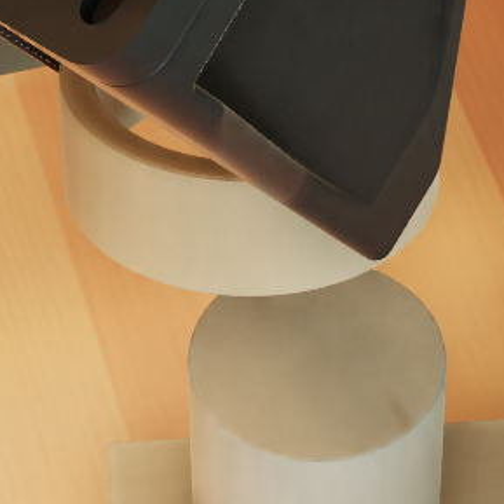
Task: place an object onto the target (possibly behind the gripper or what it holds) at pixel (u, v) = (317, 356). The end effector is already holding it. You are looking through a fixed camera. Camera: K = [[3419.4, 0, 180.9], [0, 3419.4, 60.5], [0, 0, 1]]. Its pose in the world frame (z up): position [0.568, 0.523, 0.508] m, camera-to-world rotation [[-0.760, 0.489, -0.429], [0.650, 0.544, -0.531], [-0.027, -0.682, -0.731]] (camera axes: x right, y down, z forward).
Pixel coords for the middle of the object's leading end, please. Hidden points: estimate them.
x=251, y=181
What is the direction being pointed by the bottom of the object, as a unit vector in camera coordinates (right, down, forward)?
[0.02, 0.82, 0.57]
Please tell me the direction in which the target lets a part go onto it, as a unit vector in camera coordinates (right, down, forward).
[0.03, 0.68, 0.73]
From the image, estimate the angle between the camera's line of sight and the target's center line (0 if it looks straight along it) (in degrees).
38°
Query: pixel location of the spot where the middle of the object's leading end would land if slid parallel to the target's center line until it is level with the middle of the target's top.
x=253, y=312
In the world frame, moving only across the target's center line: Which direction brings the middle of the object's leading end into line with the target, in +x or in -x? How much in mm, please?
-x, 1.1 mm
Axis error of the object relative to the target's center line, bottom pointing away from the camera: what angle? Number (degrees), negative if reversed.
-12
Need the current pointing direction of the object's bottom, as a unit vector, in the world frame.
[0.14, 0.16, -0.98]
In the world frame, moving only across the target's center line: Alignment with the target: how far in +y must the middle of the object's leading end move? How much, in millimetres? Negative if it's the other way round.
+9.4
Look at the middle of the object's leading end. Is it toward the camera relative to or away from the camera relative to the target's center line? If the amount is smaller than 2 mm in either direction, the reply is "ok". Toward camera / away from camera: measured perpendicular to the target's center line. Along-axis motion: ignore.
away
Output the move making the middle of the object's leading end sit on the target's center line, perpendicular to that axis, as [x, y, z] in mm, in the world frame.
[-1.1, 9.4, 0.0]
